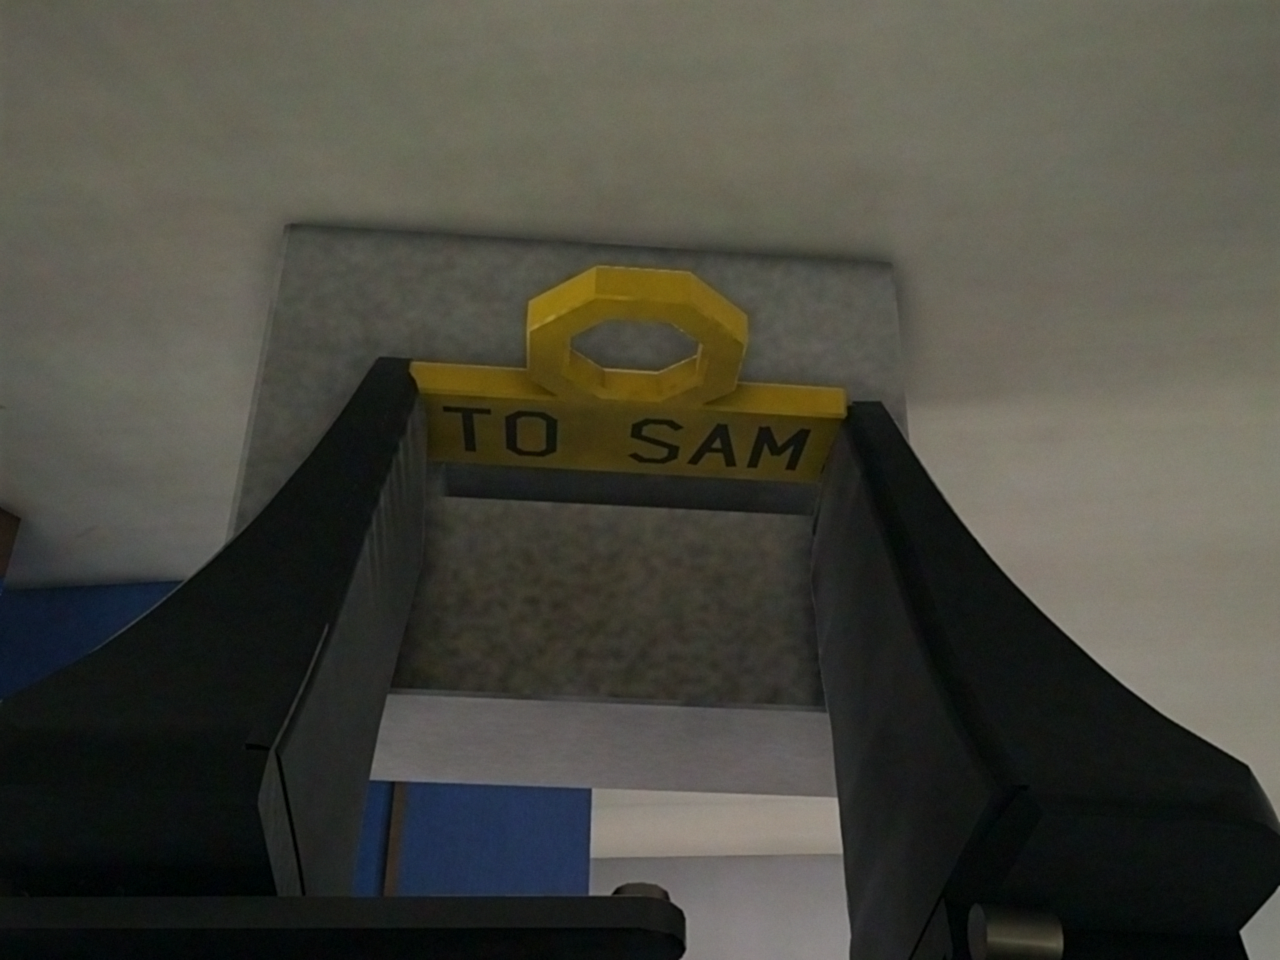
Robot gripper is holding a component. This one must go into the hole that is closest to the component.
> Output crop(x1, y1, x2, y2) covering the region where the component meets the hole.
crop(290, 130, 1030, 870)
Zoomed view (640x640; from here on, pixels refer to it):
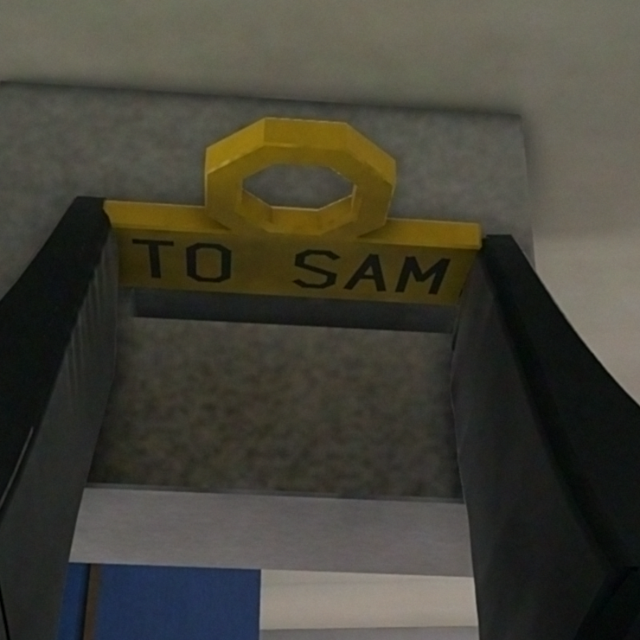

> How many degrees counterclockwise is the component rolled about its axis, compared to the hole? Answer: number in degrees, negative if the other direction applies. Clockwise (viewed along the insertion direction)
0

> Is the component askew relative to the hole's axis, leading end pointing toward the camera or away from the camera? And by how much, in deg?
0 degrees
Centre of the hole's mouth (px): [299, 310]
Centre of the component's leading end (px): [285, 284]
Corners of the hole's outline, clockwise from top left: [131, 287], [465, 305], [467, 334], [128, 316]
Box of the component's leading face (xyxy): [113, 262, 454, 306]
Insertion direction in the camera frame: [-0.08, 0.46, 0.88]
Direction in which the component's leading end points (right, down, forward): [-0.07, 0.46, 0.89]
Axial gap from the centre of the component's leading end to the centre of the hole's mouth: 7.5 mm
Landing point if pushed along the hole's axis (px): [282, 308]
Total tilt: 0 degrees
